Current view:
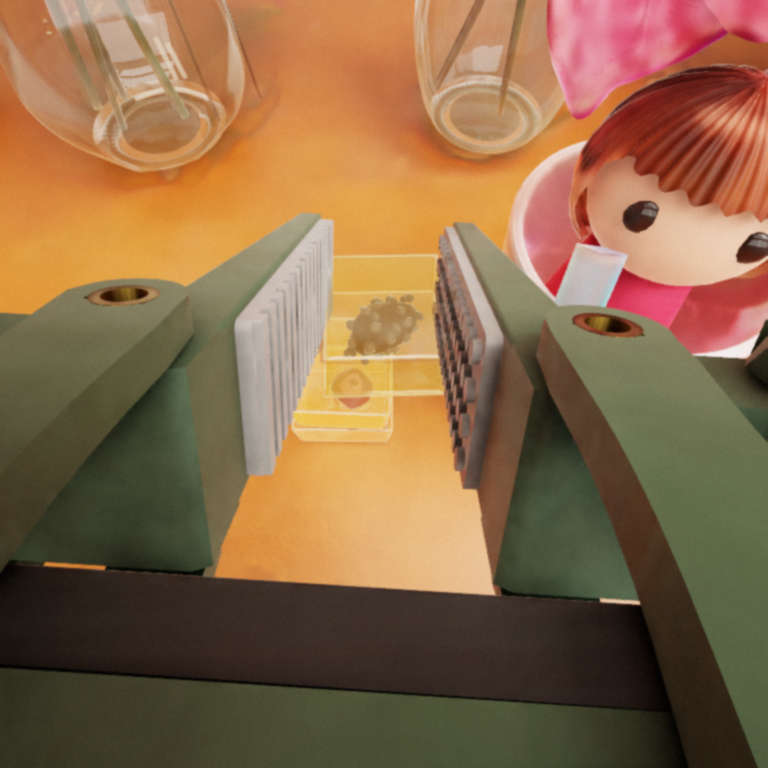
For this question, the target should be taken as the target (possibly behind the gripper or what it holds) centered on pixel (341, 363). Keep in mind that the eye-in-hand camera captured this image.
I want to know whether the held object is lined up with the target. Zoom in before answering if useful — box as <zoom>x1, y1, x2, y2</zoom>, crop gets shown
<zoom>150, 190, 520, 560</zoom>
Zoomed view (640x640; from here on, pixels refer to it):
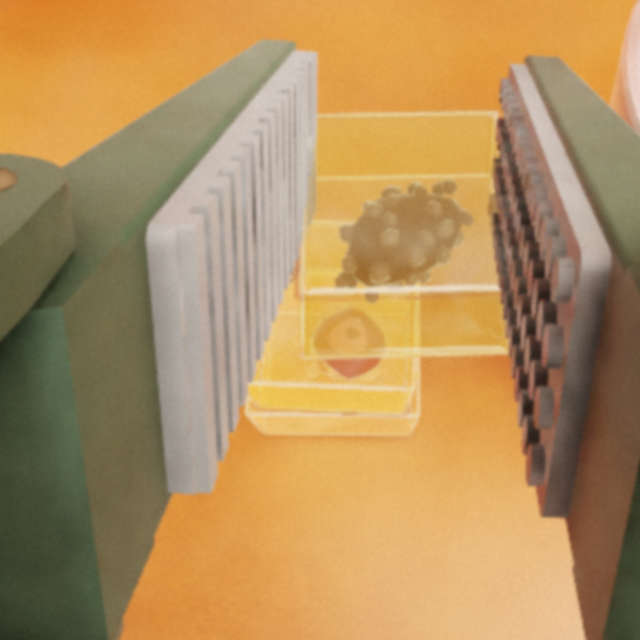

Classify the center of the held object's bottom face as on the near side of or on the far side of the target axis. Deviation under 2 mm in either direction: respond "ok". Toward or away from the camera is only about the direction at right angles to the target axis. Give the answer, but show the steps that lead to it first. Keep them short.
Bottom at (402, 262), target at (331, 300)
Gap along the axis ≈ 21.2 mm
Pushed straight on, it lands at (400, 324)
Its miss has a component of 27.1 px to the near side
Scale that way ≈ 5.35 px/mm
Offset = 27.1 / 5.35 = 5.1 mm
Answer: Near side

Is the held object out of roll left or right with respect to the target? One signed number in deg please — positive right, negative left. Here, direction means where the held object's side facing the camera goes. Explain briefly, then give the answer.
Across its bottom, its midline runs from (301, 264) to (502, 260)
Matched to the target, that would run from (301, 258) to (503, 266)
So it's rolled about 4° right
Answer: 4

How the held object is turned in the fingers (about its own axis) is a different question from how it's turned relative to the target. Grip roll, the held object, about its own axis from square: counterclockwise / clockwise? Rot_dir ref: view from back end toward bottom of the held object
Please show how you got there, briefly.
Across its bottom, its midline runs from (301, 264) to (502, 260)
Square in the fingers, that would run from (301, 256) to (503, 268)
So it's rolled about 6° counterclockwise
Answer: Counterclockwise

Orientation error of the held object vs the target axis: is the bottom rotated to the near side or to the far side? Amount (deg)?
Near side, 4°

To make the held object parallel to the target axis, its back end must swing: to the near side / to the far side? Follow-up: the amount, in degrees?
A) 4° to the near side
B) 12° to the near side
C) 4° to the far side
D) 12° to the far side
A

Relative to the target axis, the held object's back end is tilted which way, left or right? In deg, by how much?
0°

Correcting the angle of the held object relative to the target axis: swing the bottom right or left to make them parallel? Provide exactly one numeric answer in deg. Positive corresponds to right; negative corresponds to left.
0
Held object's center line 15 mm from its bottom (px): (404, 198)
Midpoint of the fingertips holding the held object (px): (404, 142)
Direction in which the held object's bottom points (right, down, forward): [-0.02, 0.48, 0.88]
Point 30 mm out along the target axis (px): (319, 202)
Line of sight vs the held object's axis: 33°
